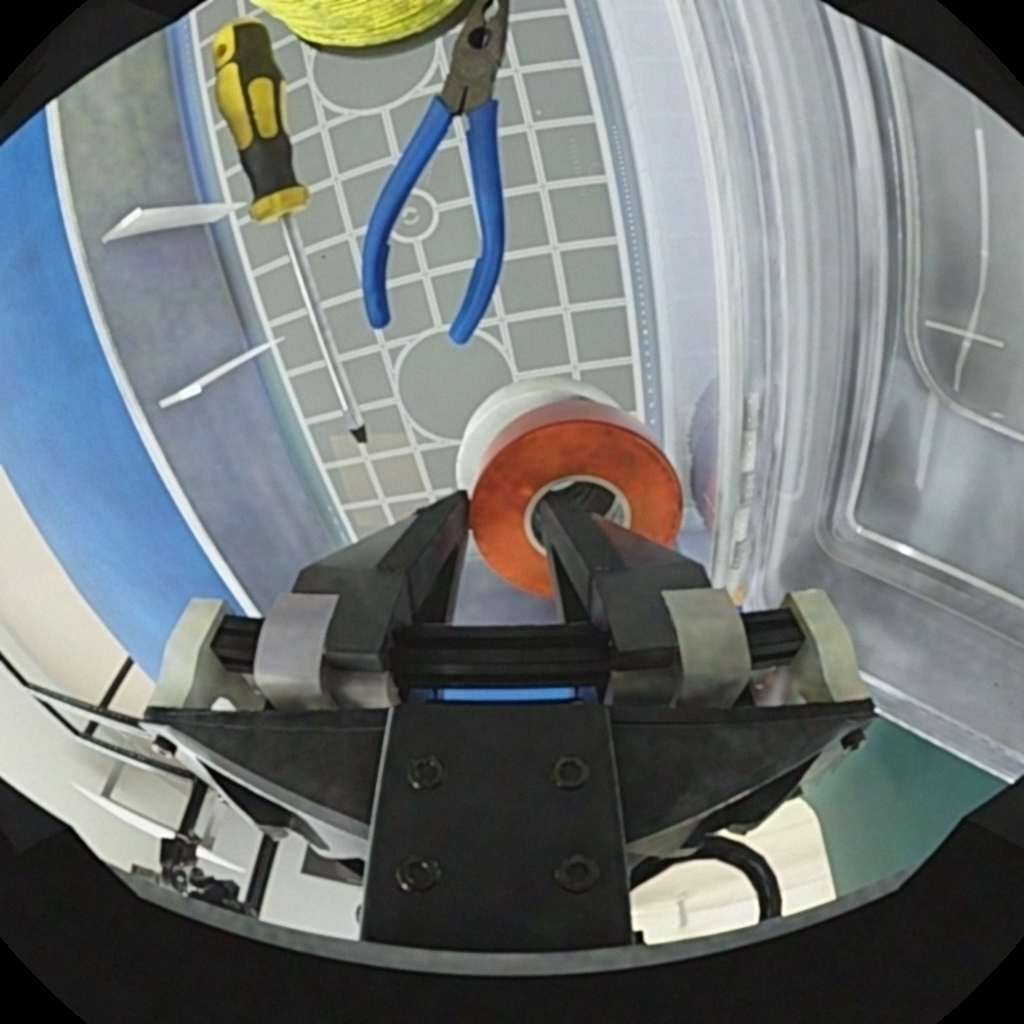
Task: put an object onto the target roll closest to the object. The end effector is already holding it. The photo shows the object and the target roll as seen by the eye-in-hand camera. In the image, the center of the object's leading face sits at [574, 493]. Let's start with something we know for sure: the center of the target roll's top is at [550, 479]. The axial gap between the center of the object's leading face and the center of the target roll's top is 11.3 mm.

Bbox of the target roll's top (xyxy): [456, 391, 643, 550]
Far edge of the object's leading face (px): [578, 568]
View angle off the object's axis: 32 degrees
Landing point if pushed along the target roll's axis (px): [572, 477]
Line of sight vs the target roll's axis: 31 degrees
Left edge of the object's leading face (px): [475, 501]
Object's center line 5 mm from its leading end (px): [575, 500]
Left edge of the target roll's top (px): [457, 487]
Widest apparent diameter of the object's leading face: 196 px
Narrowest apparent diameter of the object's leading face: 168 px
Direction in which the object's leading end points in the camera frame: [0.04, -0.56, 0.83]

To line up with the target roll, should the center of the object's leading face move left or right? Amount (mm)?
Left, 8.6 mm

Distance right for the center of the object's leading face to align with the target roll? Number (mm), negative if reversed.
-8.6
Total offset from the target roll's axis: 8.6 mm
